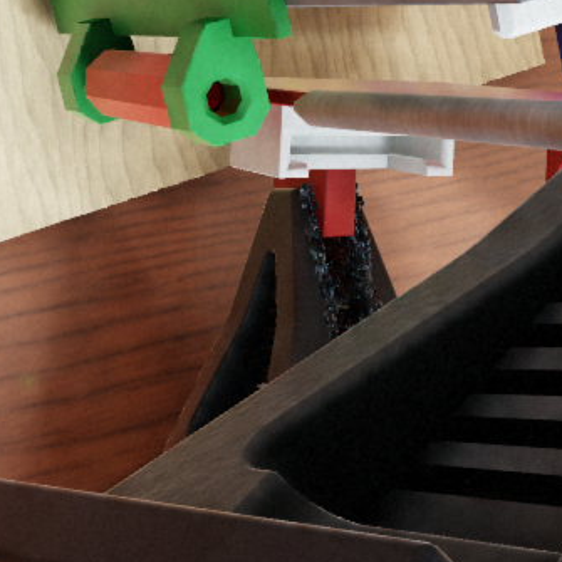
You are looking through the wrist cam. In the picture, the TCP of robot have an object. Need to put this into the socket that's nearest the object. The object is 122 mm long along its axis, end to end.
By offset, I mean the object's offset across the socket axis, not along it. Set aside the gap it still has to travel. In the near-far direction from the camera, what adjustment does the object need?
Move it nearer the camera.

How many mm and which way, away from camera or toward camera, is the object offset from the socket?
1.6 mm away from the camera.
